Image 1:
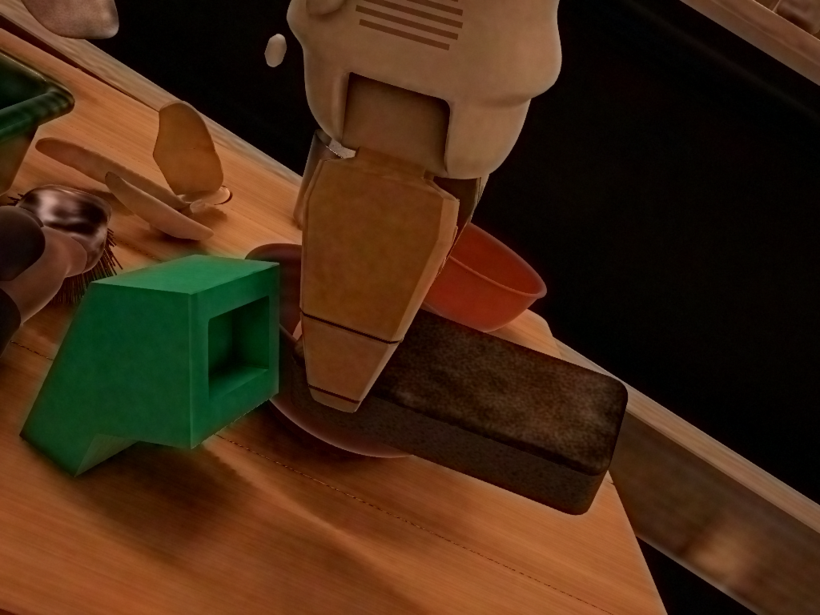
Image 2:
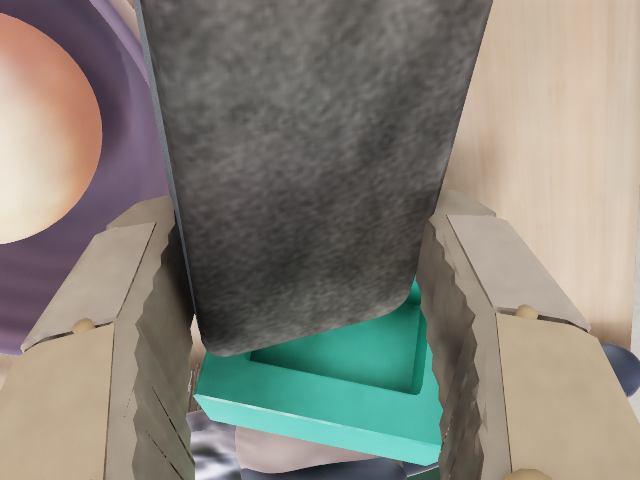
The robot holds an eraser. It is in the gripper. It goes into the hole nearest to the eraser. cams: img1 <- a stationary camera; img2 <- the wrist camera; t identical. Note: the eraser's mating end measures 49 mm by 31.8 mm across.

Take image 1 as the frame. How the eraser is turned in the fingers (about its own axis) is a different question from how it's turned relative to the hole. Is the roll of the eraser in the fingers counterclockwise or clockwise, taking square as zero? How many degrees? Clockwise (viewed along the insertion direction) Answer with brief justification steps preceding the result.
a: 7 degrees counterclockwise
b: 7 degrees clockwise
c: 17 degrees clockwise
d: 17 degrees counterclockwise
Across its leading end, its midline runs from x=288, y=375 to x=333, y=307
Square in the fingers, that would run from x=289, y=363 to x=332, y=318
So it's rolled about 17° counterclockwise
Final answer: d
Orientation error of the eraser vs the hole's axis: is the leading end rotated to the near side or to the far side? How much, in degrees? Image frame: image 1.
7 degrees to the near side
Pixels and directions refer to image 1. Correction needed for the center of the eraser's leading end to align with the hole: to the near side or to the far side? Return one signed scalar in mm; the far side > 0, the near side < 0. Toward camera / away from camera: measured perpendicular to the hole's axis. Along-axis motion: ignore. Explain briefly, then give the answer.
Image 1: leading end at x=311, y=339, hole at x=240, y=346
Image 2: leading end at x=291, y=286, hole at x=341, y=321
Let g be the gap along the axis, d the offset away from image 1's camera, and s the offset downward in image 1
s ≈ -6.4 mm
In image 1 it looks 28.1 mm out along the axis: 0.89 g + 0.46 d = 28.1
In image 2 it looks -14.5 mm across the axis (right is positive): -0.98 d + 0.2 s = -14.5
Solving: g = 24.6 mm, d = 13.5 mm
Final answer: -13.5
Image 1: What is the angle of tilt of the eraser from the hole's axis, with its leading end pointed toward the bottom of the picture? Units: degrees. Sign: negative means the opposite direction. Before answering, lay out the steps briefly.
Leading end at x=311, y=339
50 mm back along its center line: x=424, y=382
If it were straight, that would be at x=427, y=354
The difference has a component of 27.8 px toward the bottom of the picture
At about 2.51 px/mm, that's 27.8 / 2.51 = 11.1 mm
Its back end leans asin(11.1 / 50) = 13° that way, so its leading end points toward the top of the picture
Final answer: -13
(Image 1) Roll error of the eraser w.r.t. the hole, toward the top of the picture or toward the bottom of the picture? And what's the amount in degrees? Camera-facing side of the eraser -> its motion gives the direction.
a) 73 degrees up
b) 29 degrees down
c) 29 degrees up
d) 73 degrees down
b
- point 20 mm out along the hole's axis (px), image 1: x=285, y=352
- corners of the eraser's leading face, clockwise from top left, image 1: x=335, y=281, x=331, y=331, x=287, y=399, x=288, y=348
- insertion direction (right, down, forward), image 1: [-0.95, -0.11, 0.29]
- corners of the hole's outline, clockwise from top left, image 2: x=269, y=252, x=433, y=285, x=421, y=396, x=241, y=359
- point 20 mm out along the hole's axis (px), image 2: x=348, y=297
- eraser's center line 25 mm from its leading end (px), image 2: x=292, y=218
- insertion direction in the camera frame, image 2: [-0.06, 0.44, 0.90]
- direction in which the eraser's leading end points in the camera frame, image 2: [-0.05, 0.65, 0.76]
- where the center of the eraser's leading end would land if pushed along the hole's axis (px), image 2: x=290, y=318
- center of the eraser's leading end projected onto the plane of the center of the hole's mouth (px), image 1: x=257, y=332
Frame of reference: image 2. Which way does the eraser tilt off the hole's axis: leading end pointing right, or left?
right
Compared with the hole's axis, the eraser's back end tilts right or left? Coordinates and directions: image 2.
left
